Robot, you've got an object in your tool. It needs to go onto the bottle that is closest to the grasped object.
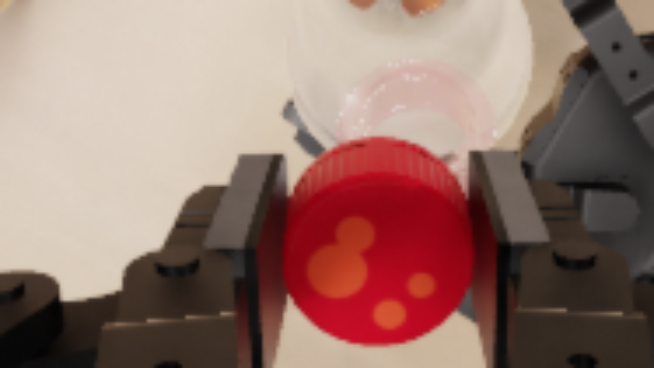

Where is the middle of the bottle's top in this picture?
(418, 163)
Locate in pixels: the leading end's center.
(377, 222)
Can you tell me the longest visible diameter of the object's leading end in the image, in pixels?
182
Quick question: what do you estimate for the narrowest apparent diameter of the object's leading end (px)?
165
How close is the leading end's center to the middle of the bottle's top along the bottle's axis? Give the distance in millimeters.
32.8 mm
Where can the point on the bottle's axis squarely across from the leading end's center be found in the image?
(429, 238)
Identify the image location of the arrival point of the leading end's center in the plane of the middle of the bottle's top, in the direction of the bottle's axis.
(375, 149)
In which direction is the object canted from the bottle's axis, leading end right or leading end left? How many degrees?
0°
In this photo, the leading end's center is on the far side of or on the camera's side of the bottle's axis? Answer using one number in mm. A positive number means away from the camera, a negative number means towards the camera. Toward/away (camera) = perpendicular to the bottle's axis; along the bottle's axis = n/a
-3.8
